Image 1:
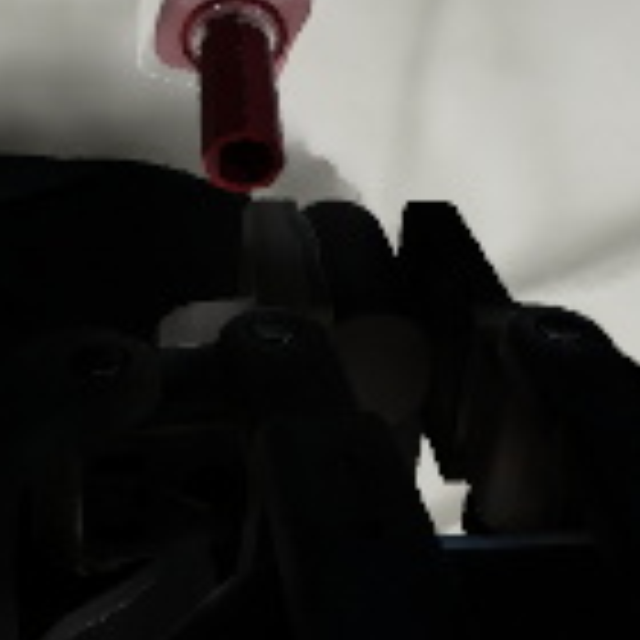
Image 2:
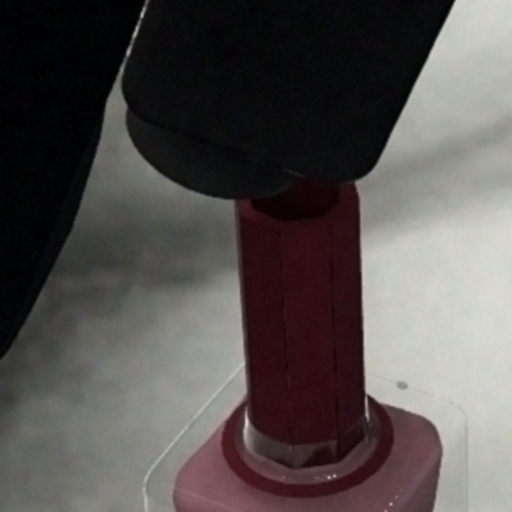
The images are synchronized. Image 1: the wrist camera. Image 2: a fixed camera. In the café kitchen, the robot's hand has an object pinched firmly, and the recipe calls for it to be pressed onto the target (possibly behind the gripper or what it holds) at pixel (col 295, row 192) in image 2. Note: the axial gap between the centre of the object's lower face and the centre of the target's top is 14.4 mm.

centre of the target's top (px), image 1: (244, 162)
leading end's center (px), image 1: (330, 251)
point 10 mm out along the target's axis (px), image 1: (247, 208)
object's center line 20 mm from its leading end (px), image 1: (352, 316)
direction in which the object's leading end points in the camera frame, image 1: [0.06, -0.34, 0.94]
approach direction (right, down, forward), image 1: [0.07, -0.65, 0.76]
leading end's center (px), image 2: (215, 137)
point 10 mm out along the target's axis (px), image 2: (291, 108)
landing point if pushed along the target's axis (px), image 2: (224, 263)
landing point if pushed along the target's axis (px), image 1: (321, 184)
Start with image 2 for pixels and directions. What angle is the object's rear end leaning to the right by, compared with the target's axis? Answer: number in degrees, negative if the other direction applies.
19.1
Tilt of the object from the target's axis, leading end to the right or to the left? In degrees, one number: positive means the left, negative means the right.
19.1
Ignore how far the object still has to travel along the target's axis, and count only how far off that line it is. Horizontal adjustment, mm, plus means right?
7.3 mm
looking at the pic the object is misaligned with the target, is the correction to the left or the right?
to the right
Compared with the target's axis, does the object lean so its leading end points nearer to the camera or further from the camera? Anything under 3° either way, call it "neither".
further
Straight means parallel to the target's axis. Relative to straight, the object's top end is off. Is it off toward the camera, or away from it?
toward
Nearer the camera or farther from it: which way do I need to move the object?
Farther from it.
